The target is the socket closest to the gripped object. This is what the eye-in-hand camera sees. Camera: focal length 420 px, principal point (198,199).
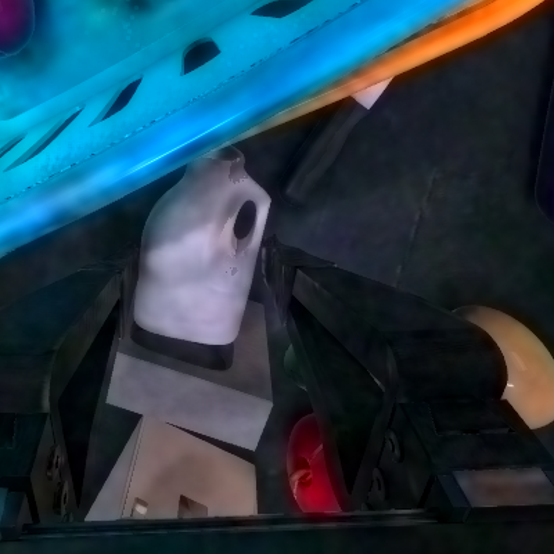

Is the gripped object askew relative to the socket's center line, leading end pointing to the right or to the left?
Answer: right
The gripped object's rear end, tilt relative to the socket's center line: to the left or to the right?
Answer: left
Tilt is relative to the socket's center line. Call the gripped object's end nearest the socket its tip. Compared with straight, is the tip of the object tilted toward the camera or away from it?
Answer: The tip is tilted 13° away from the camera.
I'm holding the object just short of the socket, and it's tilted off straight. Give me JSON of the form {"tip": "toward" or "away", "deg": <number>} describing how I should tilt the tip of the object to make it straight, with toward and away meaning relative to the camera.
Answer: {"tip": "toward", "deg": 13}
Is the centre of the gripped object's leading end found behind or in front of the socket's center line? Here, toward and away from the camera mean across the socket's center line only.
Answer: in front
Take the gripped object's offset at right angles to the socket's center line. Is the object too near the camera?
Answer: Yes
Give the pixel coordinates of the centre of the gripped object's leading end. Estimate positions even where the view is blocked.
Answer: (187,315)
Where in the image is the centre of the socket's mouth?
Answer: (183,337)
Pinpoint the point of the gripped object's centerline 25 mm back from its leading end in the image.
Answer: (196,264)
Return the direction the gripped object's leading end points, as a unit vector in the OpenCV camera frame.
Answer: [-0.15, 0.88, 0.46]
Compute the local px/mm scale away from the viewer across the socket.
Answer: 1.4
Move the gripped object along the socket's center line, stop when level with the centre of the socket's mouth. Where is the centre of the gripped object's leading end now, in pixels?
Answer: (178,341)
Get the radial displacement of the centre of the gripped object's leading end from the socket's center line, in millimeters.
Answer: 4 mm
